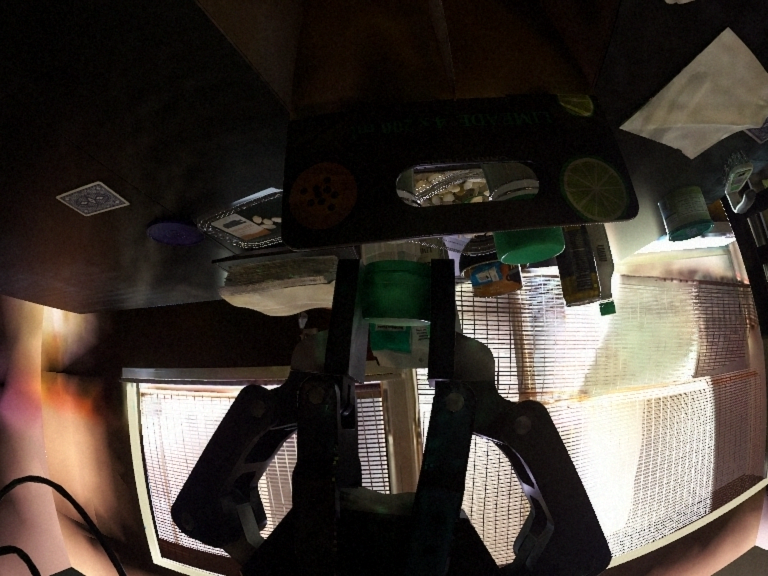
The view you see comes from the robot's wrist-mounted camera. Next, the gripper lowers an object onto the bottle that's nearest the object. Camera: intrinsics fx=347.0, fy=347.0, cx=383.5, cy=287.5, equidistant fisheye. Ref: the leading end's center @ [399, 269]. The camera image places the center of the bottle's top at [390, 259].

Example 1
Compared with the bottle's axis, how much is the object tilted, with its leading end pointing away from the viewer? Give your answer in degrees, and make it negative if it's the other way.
-1
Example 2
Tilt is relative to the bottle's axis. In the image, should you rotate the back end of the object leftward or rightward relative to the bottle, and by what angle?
Rightward, 7°
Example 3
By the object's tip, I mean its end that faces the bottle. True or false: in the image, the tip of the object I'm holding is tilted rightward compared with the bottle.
True
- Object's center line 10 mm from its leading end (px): [398, 298]
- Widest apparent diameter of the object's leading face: 72 px
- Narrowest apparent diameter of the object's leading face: 19 px
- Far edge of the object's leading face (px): [400, 278]
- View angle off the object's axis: 75°
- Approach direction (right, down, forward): [-0.08, -0.97, 0.22]
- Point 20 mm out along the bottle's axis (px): [395, 317]
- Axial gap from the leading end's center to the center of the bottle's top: 3.5 mm
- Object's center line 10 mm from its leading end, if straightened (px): [402, 298]
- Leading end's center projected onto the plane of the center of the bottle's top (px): [398, 260]
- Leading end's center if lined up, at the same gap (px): [391, 269]
